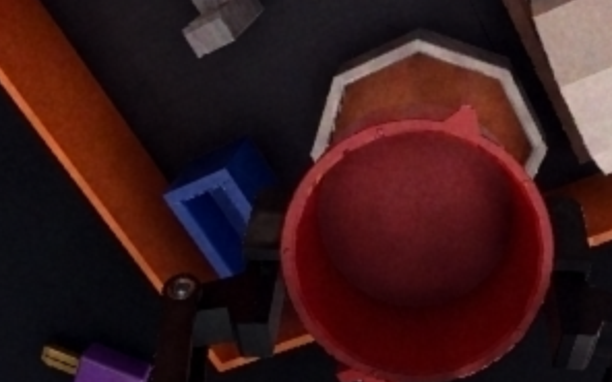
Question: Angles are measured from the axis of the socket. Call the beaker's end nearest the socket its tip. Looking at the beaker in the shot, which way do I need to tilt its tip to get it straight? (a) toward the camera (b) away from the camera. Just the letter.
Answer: a

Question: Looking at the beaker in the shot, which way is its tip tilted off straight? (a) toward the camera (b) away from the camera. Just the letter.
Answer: b

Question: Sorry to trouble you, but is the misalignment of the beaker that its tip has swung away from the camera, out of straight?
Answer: Yes

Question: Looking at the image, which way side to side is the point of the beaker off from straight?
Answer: Left
